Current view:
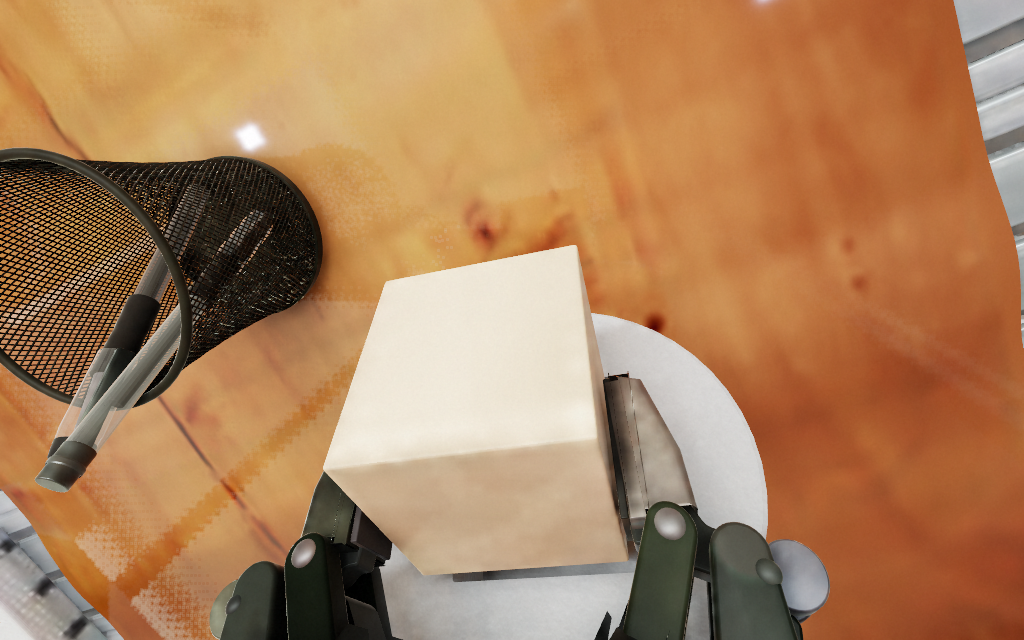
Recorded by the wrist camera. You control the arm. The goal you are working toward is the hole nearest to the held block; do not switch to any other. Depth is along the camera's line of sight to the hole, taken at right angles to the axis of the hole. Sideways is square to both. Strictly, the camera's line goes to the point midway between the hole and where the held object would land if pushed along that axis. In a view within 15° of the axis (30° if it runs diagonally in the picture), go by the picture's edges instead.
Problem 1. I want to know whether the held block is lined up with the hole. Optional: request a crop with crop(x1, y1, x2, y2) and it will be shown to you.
crop(320, 210, 750, 640)
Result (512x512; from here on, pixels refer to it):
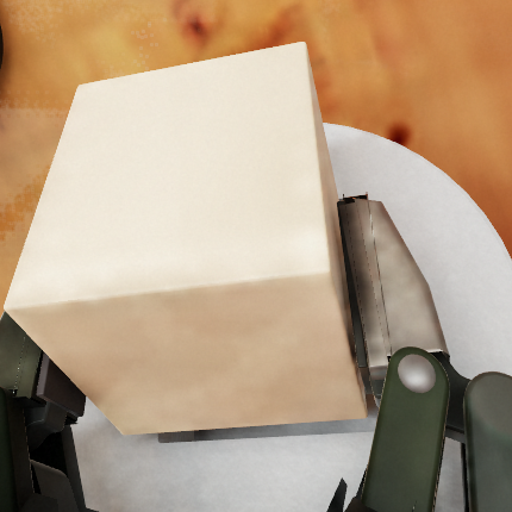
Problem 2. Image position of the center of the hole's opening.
[267, 309]
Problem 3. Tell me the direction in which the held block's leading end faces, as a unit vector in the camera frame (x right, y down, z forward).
[0.25, 0.71, 0.66]
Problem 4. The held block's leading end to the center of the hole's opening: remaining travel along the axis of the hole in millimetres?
9.7 mm
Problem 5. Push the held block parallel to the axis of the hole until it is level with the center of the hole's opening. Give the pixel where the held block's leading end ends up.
[250, 318]
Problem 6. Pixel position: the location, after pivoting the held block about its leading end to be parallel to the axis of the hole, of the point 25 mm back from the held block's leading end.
[218, 264]
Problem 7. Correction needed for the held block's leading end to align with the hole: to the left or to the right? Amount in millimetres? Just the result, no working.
5.4 mm right
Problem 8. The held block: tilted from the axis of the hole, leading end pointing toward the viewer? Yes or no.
Yes
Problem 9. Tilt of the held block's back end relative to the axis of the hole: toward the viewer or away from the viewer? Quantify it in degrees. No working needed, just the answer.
8 degrees away
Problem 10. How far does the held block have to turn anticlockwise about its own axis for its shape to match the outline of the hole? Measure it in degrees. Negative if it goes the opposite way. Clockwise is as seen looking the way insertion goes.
0
